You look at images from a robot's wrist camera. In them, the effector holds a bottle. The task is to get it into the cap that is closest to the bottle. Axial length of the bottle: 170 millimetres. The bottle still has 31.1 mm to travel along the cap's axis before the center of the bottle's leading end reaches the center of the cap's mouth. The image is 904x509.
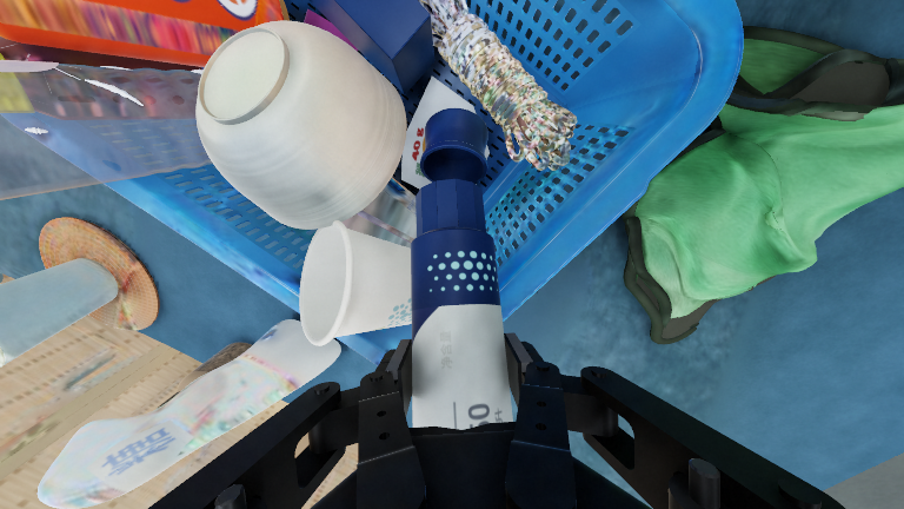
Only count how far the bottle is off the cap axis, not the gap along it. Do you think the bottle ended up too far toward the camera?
Yes

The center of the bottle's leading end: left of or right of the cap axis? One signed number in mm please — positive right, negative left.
-1

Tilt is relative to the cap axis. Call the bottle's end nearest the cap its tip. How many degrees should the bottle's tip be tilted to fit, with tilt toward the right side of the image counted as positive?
7°

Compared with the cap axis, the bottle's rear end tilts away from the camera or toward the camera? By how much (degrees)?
Away, 3°

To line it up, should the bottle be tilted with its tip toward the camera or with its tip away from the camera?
Tilt it 3° with its tip away from the camera.

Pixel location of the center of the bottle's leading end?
(449, 197)

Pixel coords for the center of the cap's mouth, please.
(453, 169)

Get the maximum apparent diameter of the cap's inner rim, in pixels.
61 px

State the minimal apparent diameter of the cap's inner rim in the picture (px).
39 px

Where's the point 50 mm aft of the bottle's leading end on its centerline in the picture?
(454, 275)

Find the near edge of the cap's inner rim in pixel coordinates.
(455, 147)

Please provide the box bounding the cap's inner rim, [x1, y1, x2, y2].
[423, 148, 483, 186]

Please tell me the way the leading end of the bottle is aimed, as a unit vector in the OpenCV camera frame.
[-0.06, -0.96, 0.29]

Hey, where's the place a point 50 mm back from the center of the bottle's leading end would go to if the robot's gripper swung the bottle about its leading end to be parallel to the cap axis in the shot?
(442, 274)
